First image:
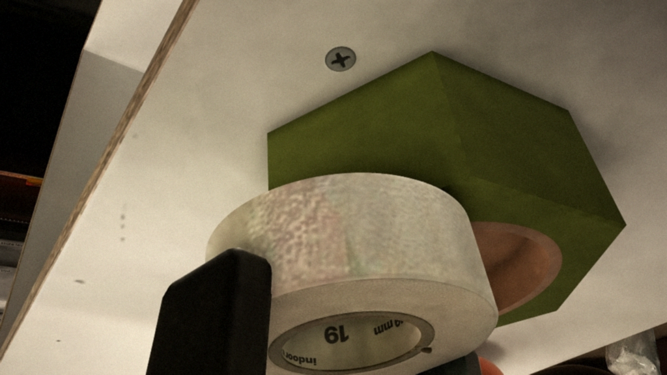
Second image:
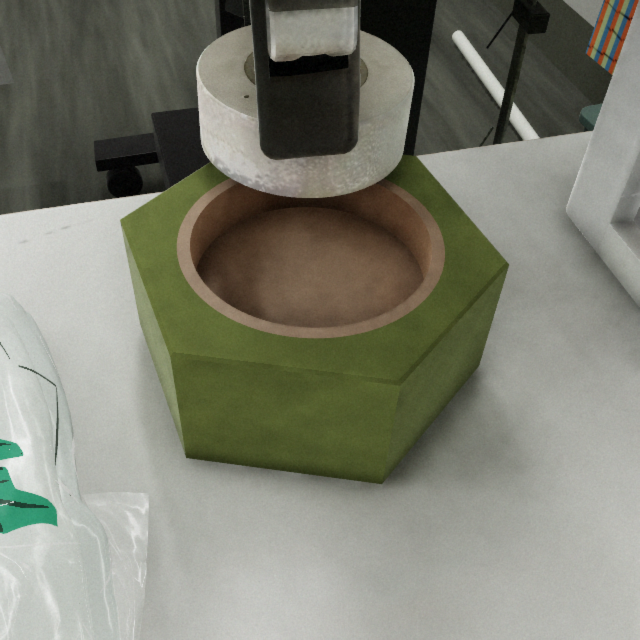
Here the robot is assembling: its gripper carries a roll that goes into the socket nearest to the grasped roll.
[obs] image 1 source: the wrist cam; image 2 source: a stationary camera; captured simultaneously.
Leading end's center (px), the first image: (339, 253)
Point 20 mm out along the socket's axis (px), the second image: (314, 169)
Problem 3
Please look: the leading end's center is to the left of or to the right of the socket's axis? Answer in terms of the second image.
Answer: Left
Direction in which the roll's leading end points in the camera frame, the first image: [-0.11, -0.79, 0.60]
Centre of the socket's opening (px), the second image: (311, 239)
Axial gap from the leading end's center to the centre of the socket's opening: 3 mm
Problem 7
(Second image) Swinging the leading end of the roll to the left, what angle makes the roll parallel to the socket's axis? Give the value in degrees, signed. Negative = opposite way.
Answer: -1
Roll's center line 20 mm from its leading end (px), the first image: (351, 347)
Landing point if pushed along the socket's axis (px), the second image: (302, 148)
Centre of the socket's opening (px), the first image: (436, 288)
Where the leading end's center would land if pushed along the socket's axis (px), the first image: (338, 239)
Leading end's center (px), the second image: (302, 137)
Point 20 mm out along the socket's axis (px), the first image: (454, 366)
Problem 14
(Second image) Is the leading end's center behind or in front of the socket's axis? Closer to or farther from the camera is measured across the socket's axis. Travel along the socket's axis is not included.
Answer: Behind
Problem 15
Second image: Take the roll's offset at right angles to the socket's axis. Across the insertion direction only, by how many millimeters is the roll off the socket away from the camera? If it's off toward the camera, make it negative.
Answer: +38 mm
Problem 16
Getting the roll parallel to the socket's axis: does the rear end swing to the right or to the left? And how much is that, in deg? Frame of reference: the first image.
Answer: Left, 1 degree
